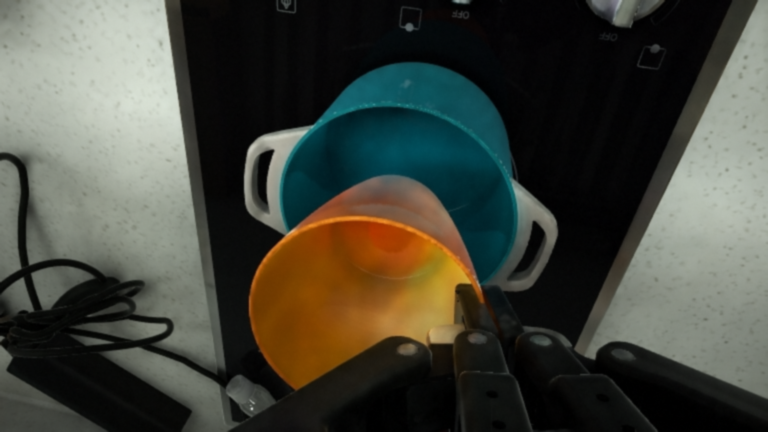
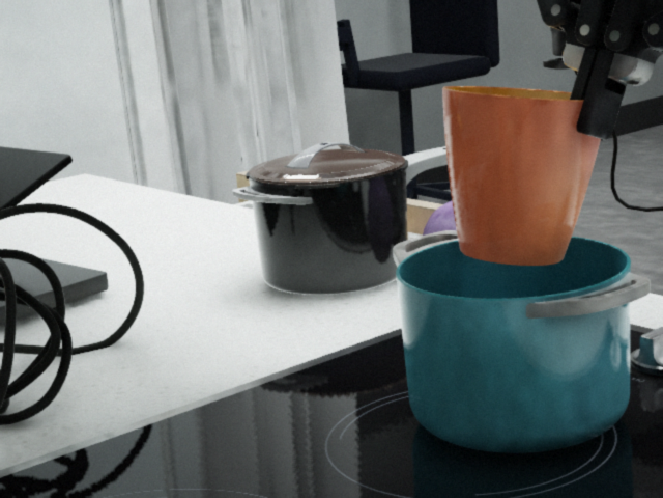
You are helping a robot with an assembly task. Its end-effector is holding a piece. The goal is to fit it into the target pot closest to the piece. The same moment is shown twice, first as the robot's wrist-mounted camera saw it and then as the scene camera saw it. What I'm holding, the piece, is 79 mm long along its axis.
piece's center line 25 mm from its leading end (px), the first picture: (386, 249)
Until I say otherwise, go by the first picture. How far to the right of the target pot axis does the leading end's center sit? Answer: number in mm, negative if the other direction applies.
0
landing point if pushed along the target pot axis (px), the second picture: (511, 264)
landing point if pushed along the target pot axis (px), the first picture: (394, 219)
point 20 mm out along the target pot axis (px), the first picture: (386, 243)
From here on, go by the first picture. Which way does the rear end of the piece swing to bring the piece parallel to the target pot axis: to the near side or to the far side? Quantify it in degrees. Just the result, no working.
9 degrees to the far side
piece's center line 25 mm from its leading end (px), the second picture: (515, 205)
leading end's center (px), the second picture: (511, 255)
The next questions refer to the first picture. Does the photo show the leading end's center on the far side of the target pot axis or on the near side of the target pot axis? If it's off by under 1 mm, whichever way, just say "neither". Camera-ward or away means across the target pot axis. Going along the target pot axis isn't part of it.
neither
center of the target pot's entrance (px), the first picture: (394, 218)
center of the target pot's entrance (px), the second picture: (511, 264)
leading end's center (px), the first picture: (393, 224)
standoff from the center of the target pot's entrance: 4 mm
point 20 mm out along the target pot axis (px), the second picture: (510, 224)
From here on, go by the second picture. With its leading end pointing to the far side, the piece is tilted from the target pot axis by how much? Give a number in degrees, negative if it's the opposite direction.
-5
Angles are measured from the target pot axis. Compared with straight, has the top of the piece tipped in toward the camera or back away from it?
It has tipped 5 degrees back away from the camera.
